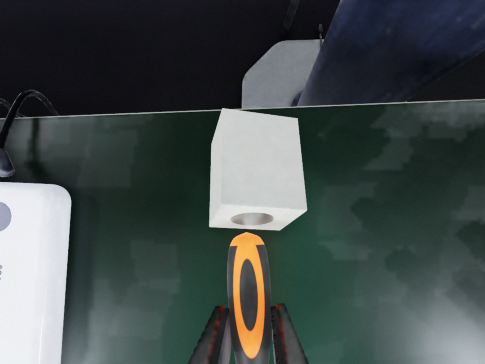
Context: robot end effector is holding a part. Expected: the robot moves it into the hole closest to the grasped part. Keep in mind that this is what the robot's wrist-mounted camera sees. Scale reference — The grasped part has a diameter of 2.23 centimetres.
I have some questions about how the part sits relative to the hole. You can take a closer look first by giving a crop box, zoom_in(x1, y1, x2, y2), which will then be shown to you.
zoom_in(130, 134, 360, 364)
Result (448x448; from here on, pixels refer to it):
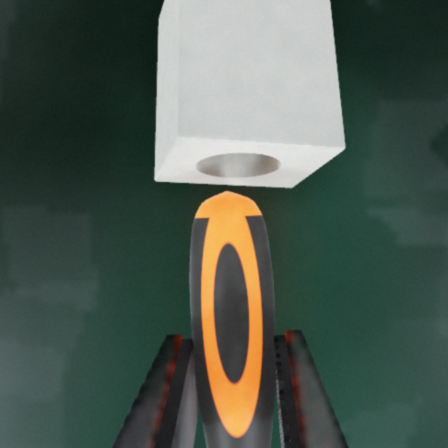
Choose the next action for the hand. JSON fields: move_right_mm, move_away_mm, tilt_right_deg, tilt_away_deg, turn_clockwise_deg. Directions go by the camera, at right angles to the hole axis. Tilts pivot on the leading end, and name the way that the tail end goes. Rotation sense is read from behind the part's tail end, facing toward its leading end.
{"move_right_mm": 3.3, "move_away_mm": -2.8, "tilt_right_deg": -1, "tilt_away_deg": -12, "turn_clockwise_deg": 0}
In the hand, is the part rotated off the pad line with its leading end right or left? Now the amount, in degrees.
0°
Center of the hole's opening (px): (238, 166)
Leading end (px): (227, 190)
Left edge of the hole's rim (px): (195, 167)
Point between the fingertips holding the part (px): (235, 377)
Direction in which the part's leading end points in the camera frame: [-0.04, -0.98, 0.20]
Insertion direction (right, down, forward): [-0.02, -0.92, 0.40]
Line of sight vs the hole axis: 73°
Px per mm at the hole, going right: 3.6
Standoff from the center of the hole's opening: 6 mm
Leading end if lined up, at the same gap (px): (239, 188)
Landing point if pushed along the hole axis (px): (226, 169)
